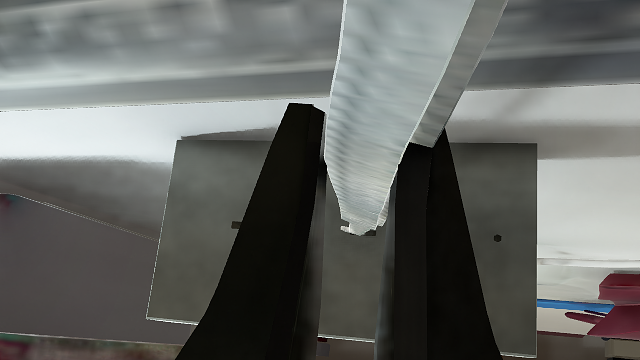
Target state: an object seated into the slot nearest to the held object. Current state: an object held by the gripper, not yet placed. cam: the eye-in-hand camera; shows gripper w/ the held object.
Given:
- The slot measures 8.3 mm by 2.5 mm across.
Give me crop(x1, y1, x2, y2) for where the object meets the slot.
crop(300, 150, 420, 270)
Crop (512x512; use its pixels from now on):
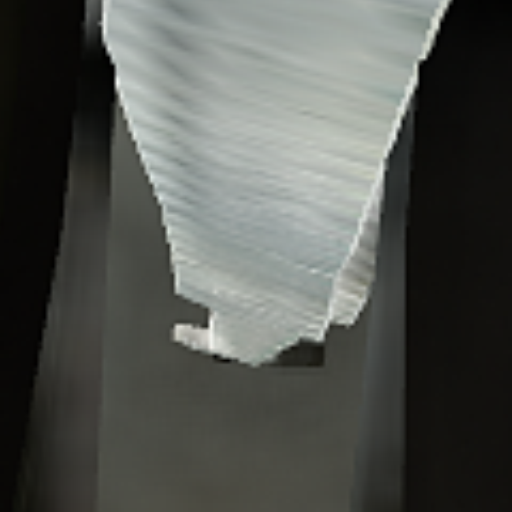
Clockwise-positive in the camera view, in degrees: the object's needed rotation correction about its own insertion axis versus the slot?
-12°
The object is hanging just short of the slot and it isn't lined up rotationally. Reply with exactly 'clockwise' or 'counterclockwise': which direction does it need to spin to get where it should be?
counterclockwise
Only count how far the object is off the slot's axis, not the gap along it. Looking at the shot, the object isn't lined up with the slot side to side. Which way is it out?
Left
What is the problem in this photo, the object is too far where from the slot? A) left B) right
A
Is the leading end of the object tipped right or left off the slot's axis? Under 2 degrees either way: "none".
Left
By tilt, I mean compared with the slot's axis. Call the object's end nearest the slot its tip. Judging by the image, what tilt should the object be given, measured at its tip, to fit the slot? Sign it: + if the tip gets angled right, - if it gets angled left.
12°
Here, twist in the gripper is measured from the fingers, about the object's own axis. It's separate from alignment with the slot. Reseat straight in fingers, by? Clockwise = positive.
-12°
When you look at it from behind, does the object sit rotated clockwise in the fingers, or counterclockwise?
clockwise
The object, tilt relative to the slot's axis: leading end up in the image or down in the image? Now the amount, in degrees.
Up, 7 degrees
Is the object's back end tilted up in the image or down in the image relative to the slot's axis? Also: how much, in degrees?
Down, 7 degrees
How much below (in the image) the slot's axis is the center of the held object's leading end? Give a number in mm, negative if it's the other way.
1.2
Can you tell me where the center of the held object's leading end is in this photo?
(219, 347)
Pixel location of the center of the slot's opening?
(269, 347)
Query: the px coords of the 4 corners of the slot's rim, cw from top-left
(215, 328), (326, 333), (324, 367), (212, 361)
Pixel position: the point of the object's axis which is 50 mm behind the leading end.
(234, 256)
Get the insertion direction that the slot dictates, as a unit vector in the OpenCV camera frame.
[0.25, 0.28, 0.93]
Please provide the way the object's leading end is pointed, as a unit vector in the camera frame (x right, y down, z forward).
[0.04, 0.18, 0.98]
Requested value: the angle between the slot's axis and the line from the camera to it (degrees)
16 degrees
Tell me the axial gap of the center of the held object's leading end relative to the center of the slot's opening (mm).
6.3 mm
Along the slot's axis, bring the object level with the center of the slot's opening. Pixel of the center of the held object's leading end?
(236, 365)
